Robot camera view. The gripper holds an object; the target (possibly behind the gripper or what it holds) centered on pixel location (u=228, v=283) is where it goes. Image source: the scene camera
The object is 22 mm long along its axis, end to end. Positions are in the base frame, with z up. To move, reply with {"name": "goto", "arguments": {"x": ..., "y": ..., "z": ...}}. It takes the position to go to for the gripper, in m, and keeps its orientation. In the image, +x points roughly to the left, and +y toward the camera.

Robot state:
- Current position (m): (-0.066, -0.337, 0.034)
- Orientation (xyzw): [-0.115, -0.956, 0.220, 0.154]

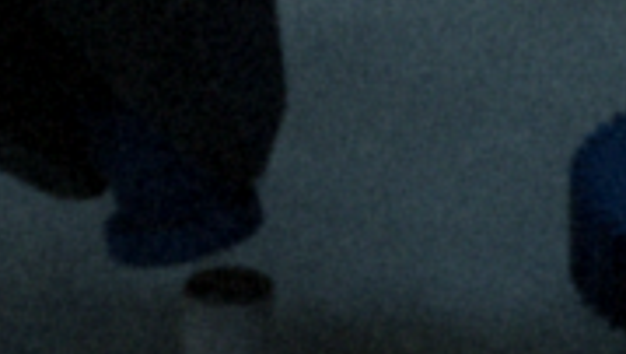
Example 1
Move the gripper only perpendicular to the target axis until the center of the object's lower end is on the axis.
{"name": "goto", "arguments": {"x": -0.070, "y": -0.336, "z": 0.034}}
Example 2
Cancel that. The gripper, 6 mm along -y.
{"name": "goto", "arguments": {"x": -0.066, "y": -0.343, "z": 0.034}}
